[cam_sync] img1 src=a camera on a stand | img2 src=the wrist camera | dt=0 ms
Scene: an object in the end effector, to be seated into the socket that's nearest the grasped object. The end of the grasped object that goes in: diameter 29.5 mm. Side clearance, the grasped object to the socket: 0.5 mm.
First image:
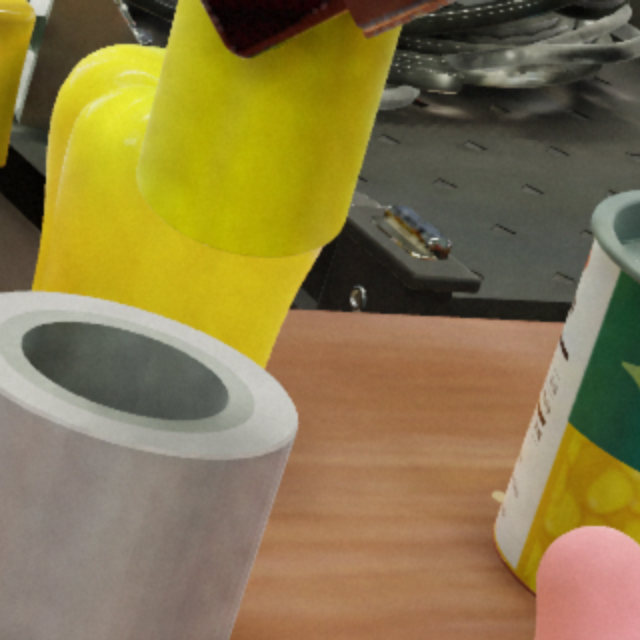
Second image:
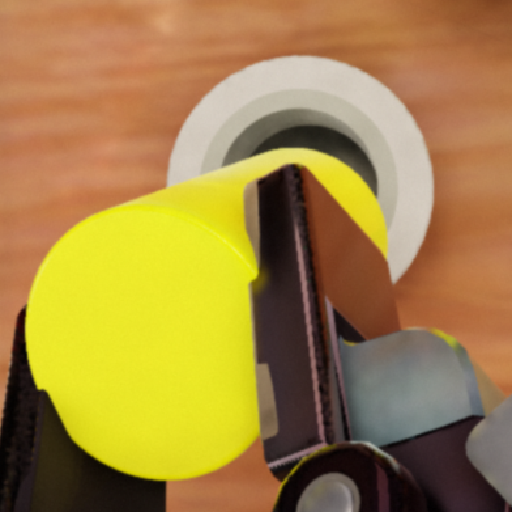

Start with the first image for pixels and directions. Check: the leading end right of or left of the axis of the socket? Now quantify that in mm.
Right, 8.1 mm
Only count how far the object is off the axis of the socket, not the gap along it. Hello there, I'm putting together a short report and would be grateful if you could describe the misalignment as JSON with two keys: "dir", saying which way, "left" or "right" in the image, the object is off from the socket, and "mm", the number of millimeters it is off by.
{"dir": "right", "mm": 8.1}
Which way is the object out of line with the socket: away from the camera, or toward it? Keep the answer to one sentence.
It is out of line toward the camera.
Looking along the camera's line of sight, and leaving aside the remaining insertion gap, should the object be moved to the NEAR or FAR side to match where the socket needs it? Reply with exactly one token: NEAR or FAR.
FAR
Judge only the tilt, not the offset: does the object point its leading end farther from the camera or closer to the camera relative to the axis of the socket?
Farther
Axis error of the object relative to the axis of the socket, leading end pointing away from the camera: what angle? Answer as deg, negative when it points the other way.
15.4
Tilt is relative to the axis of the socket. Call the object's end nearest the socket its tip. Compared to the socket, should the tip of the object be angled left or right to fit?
Left.
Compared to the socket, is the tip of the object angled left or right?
Right.
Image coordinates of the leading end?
[241, 193]
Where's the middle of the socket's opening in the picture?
[125, 370]
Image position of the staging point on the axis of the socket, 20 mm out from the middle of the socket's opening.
[164, 242]
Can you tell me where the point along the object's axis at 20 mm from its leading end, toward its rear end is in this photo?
[273, 73]
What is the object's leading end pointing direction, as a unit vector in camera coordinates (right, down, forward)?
[-0.20, 0.76, 0.62]
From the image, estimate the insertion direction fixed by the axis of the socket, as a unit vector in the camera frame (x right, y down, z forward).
[-0.28, 0.88, 0.39]
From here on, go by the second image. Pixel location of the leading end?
[295, 240]
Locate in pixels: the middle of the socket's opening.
[296, 187]
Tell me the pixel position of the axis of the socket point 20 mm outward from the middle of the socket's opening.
[286, 180]
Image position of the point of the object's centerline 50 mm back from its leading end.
[175, 323]
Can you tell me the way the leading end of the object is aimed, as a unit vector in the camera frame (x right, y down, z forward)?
[0.33, -0.12, 0.94]
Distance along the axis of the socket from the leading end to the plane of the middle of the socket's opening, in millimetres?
32.5 mm
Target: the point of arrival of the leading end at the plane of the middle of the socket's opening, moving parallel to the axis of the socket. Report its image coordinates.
[311, 243]
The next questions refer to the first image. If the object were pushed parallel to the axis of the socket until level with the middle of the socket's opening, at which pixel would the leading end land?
[175, 405]
